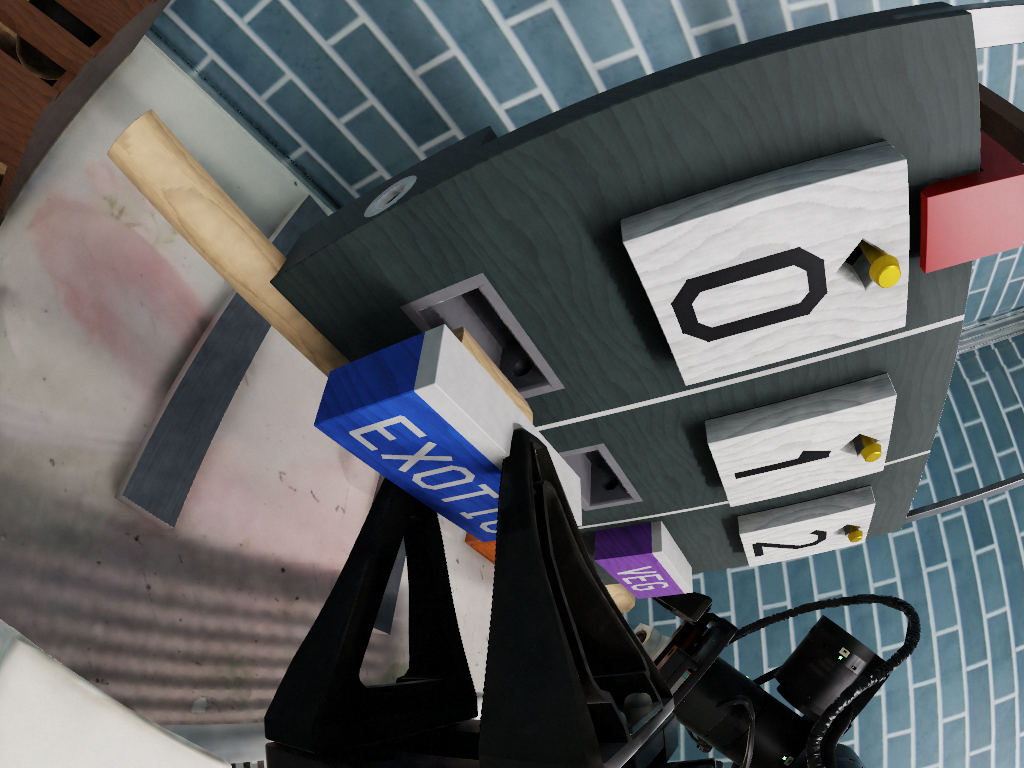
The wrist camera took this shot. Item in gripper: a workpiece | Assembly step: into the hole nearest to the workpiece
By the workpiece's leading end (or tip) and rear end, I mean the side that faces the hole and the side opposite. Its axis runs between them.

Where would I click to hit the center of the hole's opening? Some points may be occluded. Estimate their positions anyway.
(486, 349)
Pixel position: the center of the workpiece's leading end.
(475, 374)
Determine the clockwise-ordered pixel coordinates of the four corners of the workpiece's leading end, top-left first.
(414, 343), (463, 323), (529, 402), (484, 415)
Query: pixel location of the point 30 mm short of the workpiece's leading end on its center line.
(466, 464)
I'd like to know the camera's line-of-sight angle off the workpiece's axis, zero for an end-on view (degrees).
51°
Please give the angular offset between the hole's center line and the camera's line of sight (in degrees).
47°
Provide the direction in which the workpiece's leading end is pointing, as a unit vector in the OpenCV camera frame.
[0.03, -0.78, 0.62]
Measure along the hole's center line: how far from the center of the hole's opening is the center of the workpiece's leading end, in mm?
8 mm
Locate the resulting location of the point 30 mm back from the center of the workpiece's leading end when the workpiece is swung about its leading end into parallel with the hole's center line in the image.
(457, 462)
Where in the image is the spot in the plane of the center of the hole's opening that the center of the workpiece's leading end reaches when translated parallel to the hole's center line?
(479, 355)
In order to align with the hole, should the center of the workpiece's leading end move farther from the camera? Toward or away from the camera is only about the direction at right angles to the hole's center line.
no
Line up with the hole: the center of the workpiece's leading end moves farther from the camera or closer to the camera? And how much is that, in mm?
closer, 3 mm
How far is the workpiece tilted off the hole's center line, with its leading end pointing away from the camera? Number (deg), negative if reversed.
0
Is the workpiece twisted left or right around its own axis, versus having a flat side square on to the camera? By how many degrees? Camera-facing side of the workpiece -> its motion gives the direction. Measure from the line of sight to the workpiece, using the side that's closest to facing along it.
left, 35°
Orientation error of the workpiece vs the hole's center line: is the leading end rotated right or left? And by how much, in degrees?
left, 5°
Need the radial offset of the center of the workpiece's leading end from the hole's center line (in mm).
4 mm
